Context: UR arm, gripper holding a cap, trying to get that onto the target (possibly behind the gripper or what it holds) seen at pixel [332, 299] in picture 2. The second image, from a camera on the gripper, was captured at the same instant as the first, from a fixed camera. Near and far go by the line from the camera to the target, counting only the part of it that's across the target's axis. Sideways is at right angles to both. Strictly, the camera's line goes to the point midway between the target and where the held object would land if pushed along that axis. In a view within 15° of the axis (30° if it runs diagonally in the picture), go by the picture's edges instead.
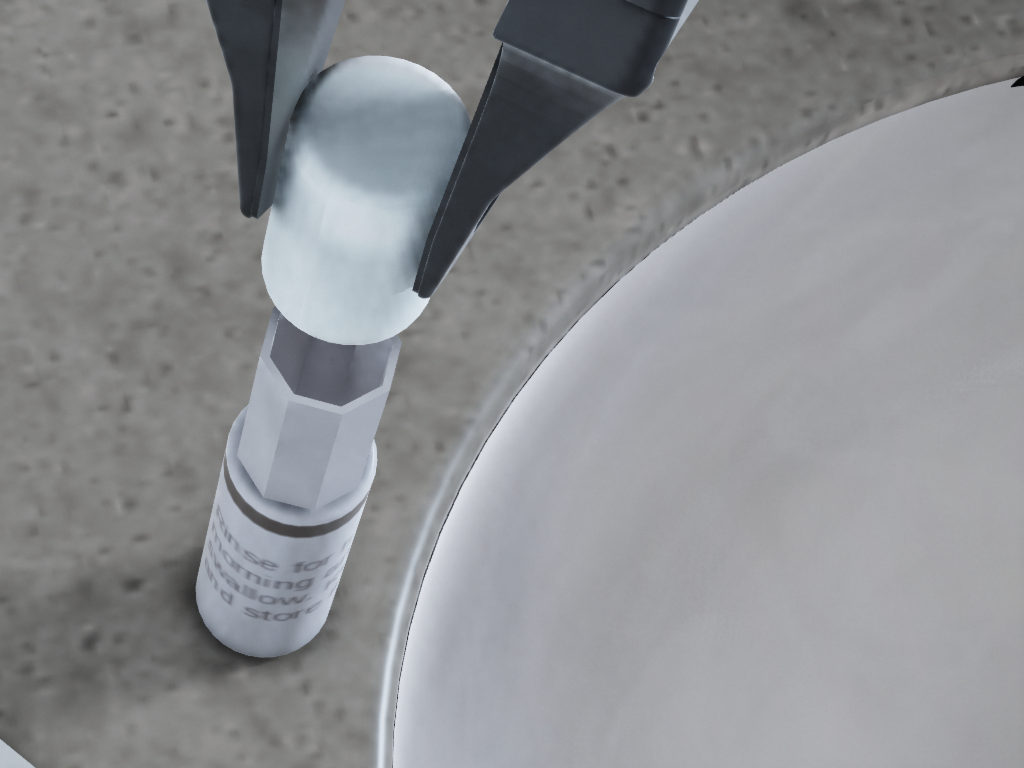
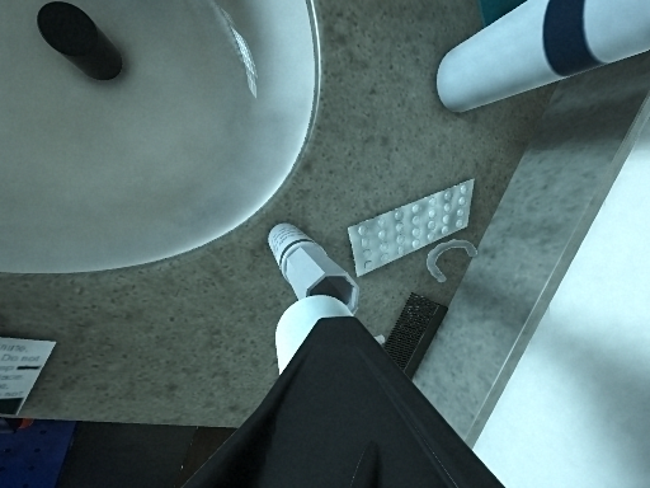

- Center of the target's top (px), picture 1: (331, 349)
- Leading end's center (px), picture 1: (346, 274)
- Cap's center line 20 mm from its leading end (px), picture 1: (362, 214)
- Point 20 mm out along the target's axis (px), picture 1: (345, 298)
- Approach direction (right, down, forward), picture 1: [-0.17, 0.41, 0.90]
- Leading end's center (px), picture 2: (314, 327)
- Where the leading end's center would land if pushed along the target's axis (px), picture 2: (311, 321)
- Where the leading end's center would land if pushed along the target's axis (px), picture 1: (343, 286)
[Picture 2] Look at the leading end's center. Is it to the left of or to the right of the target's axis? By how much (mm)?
Left, 12 mm
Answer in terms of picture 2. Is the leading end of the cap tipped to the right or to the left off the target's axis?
Right
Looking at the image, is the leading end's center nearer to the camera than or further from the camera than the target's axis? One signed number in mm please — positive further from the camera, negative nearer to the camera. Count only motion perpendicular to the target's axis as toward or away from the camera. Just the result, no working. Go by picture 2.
3
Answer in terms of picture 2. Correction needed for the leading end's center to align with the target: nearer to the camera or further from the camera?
Nearer
